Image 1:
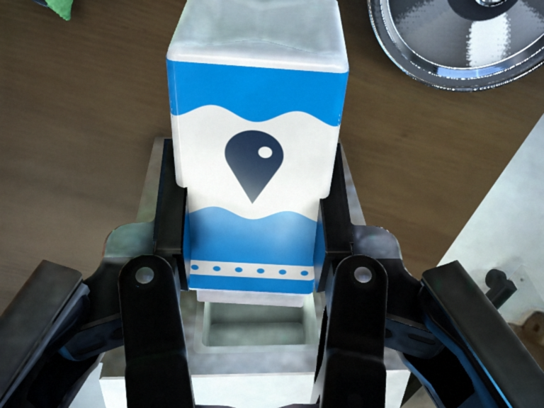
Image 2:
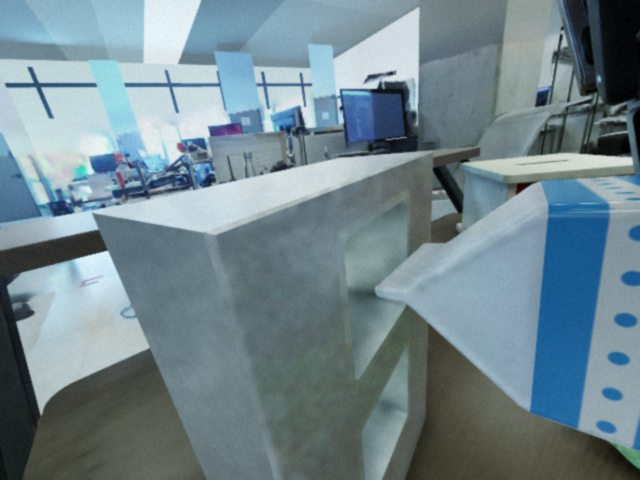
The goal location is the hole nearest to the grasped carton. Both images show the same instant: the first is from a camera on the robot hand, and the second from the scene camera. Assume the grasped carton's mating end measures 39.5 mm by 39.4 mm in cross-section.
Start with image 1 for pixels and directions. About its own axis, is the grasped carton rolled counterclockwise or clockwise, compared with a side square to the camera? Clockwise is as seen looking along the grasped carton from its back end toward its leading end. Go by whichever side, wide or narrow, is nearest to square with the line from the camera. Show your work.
Across its leading end, its midline runs from (198,299) to (301,305)
Square to the camera, that would run from (198,300) to (301,304)
So it's rolled about 2° clockwise
Final answer: clockwise

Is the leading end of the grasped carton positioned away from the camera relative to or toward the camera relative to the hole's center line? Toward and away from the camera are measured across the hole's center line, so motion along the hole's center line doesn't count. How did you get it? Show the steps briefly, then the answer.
Image 1: leading end at (250,302), hole at (259,301)
Image 2: leading end at (402,264), hole at (384,281)
Let g be the gap along the axis, d the offset away from image 1's camera, and s the offset to the right in image 1
s ≈ -3.5 mm
In image 1 it looks -0.5 mm out along the axis: 0.68 g + 0.73 d + 0.01 s = -0.5
In image 2 it looks -5.7 mm across the axis (down is positive): 0.87 d + 0.49 s = -5.7
Solving: g = 4.2 mm, d = -4.6 mm
Final answer: toward

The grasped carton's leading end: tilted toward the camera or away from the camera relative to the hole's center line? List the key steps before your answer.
Leading end at (250,302)
50 mm back along its center line: (254,198)
If it were straight, that would be at (252,190)
The difference has a component of 6.8 px toward the camera
At about 1.93 px/mm, that's 6.8 / 1.93 = 3.5 mm
Its back end leans asin(3.5 / 50) = 4° that way, so its leading end points away from the camera
Final answer: away

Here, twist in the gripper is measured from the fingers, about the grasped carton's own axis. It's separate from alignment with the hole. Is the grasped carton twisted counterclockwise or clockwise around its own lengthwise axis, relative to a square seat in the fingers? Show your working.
Across its leading end, its midline runs from (198,299) to (301,305)
Square in the fingers, that would run from (197,302) to (301,302)
So it's rolled about 5° clockwise
Final answer: clockwise

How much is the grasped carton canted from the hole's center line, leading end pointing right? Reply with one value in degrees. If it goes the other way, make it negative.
-1

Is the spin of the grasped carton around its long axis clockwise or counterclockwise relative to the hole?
clockwise
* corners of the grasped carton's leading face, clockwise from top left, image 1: (198,296), (301,302), (301,308), (197,302)
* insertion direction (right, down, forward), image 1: [-0.04, 0.80, 0.60]
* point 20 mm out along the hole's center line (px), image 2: (458,297)
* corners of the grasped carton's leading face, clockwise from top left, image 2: (373,285), (422,242), (422,250), (374,297)
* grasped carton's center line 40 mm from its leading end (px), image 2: (599,286)
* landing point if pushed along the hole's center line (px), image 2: (388,262)
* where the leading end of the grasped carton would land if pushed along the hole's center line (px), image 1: (250,310)

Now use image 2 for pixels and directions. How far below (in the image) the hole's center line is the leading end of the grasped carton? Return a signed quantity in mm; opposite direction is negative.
-5.7

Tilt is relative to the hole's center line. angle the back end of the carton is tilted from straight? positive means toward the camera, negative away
+3°

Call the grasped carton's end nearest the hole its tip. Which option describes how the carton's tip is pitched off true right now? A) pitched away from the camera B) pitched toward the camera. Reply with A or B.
A
